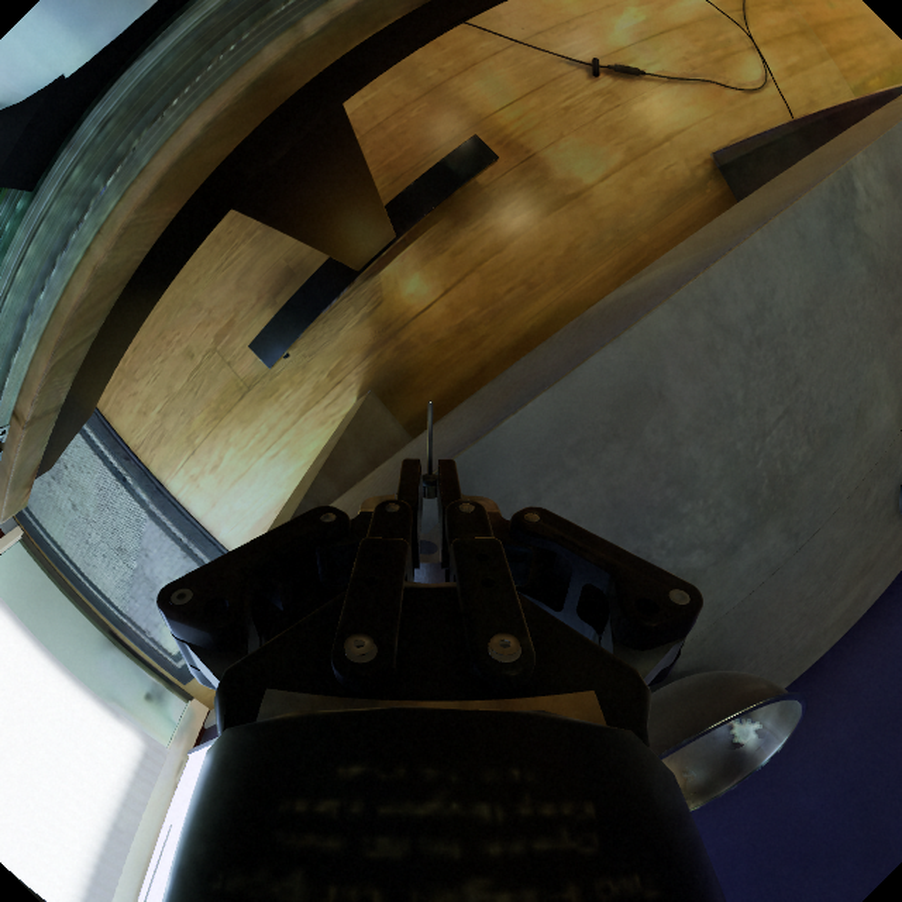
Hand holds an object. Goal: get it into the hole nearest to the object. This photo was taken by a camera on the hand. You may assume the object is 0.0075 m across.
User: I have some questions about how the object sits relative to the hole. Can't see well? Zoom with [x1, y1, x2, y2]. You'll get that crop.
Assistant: [330, 430, 500, 600]
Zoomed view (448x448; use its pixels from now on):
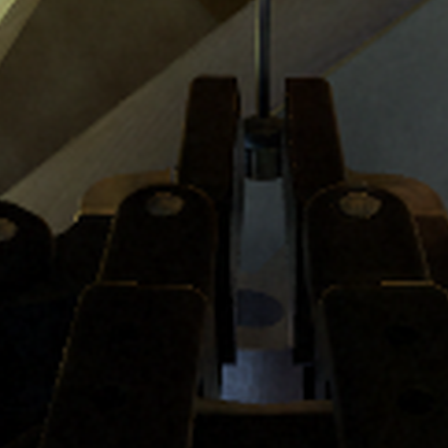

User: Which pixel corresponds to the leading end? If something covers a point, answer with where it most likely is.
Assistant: (262, 172)

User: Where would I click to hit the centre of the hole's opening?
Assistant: (249, 308)

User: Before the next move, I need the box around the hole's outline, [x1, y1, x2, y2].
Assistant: [214, 289, 284, 327]

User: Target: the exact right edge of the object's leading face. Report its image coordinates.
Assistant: (287, 172)

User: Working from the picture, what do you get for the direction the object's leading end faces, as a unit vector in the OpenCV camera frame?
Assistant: [-0.03, 0.94, 0.35]

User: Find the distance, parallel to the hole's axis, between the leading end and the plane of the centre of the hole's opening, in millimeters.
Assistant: 22.5 mm

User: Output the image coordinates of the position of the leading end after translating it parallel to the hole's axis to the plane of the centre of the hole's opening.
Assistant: (245, 297)

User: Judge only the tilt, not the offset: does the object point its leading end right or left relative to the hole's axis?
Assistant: Right

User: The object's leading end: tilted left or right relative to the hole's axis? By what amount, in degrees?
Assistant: 7° right

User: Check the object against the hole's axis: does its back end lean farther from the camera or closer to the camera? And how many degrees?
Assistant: 2° closer

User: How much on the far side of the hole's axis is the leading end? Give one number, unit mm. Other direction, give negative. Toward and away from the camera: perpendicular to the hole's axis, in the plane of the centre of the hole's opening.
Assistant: 3.1

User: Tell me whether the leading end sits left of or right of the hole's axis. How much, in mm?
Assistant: 0.8 mm left
